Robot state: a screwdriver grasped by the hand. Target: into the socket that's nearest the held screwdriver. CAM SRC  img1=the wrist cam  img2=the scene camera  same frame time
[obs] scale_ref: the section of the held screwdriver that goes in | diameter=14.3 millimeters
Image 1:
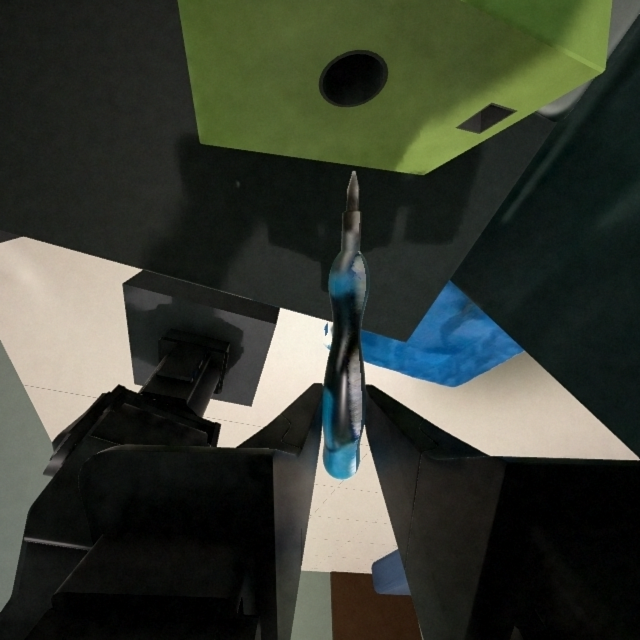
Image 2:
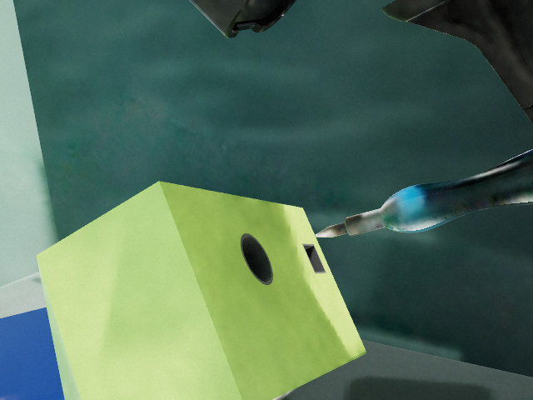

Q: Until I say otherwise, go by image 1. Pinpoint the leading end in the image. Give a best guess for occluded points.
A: (354, 171)

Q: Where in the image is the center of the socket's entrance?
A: (352, 82)

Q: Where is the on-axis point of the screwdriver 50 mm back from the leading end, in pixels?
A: (346, 325)

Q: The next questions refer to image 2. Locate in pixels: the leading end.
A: (315, 235)

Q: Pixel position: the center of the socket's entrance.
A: (257, 258)

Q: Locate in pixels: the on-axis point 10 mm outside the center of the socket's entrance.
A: (281, 246)

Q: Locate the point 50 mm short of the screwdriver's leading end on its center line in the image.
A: (470, 195)

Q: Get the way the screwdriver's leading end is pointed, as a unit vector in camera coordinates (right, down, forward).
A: [-0.89, 0.26, 0.38]

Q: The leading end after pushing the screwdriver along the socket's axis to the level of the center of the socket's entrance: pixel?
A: (260, 264)

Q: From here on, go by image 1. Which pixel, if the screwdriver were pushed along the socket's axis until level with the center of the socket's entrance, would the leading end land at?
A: (351, 88)

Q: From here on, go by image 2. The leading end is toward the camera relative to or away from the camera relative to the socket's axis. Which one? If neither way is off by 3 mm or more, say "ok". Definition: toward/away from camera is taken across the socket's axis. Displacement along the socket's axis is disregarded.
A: ok

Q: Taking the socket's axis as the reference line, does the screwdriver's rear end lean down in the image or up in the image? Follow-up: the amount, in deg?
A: down, 12°

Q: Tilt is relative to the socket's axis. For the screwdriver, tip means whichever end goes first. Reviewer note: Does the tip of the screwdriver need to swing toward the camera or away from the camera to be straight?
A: The tip needs to swing 2° toward the camera.

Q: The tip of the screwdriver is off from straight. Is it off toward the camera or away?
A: away
